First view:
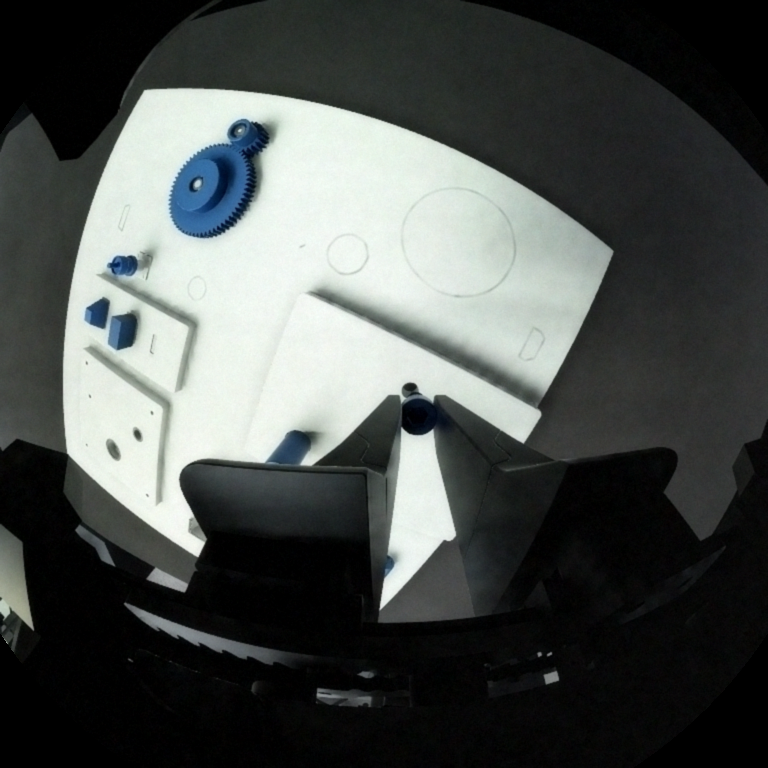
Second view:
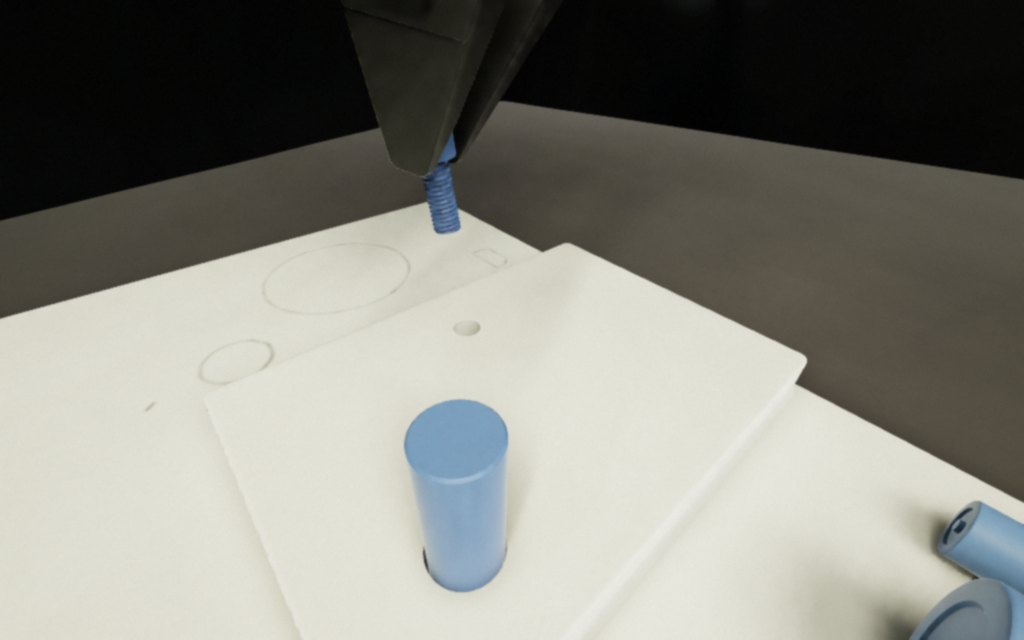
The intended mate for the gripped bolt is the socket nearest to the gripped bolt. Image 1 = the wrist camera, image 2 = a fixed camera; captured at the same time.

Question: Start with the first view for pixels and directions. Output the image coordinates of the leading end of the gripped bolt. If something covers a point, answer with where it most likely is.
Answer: (415, 401)
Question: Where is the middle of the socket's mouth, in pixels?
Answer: (410, 390)
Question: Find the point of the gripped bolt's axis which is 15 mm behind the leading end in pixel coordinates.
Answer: (416, 409)
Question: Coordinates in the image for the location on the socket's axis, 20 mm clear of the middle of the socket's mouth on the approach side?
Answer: (410, 403)
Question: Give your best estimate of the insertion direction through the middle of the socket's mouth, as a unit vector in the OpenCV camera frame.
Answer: [0.07, -0.27, 0.96]
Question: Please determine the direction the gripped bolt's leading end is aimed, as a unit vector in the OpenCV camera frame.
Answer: [0.07, -0.13, 0.99]
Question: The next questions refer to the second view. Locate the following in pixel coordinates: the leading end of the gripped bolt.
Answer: (447, 228)
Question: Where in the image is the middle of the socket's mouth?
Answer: (466, 327)
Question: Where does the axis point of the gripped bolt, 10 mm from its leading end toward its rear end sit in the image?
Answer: (440, 195)
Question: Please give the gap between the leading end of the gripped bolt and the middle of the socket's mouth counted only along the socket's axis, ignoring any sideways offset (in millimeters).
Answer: 34.2
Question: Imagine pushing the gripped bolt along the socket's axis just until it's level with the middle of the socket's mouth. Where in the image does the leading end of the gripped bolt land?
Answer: (454, 320)
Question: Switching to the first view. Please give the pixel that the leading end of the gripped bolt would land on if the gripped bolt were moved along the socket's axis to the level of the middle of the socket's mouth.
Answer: (413, 380)
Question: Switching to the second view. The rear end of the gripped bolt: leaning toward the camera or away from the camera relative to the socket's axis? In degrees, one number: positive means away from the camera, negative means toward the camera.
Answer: +4
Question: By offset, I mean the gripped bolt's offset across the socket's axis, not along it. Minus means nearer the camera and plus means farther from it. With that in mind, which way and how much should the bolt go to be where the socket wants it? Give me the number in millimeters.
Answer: -4.3 mm
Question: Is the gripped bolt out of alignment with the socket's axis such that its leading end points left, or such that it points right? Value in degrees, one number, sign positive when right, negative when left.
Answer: +7
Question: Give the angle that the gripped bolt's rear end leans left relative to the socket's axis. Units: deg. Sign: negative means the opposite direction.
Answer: +7
